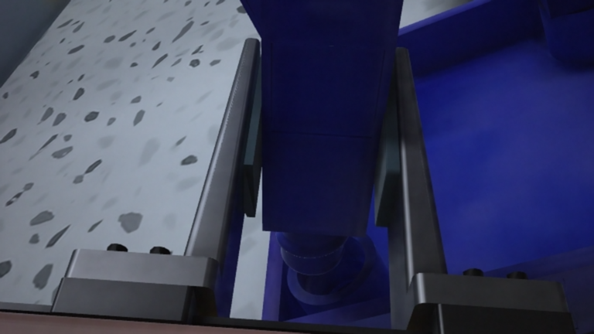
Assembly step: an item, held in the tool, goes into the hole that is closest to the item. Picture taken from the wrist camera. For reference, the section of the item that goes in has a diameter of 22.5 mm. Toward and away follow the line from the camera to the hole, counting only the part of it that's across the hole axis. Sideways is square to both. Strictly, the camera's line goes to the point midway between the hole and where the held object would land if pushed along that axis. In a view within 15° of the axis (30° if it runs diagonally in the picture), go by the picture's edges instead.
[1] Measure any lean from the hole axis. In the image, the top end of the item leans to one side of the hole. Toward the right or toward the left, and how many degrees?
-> Toward the right, 23.6°

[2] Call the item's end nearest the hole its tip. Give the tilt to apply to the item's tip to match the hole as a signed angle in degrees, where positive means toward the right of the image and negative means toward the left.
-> +23.6°

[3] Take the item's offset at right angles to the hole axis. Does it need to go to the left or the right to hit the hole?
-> right

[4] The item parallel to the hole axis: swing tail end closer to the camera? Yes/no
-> No
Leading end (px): [311, 252]
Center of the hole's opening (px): [330, 264]
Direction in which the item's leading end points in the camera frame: [-0.03, 0.74, 0.67]
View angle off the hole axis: 45.6 degrees
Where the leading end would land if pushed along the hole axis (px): [321, 267]
